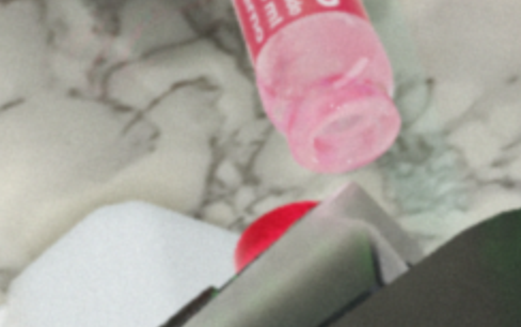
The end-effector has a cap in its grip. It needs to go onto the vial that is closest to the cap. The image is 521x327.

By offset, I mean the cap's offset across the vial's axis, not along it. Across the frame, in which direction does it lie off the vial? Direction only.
left

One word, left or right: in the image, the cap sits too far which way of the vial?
left

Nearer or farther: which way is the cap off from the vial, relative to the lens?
Nearer

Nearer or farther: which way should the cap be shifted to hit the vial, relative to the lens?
Farther

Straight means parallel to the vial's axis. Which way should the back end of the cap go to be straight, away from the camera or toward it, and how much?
Away from the camera, 15.1 degrees.

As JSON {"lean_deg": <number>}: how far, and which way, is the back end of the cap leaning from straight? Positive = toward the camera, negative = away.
{"lean_deg": 15.1}

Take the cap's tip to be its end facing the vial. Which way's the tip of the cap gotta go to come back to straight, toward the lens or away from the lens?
Toward
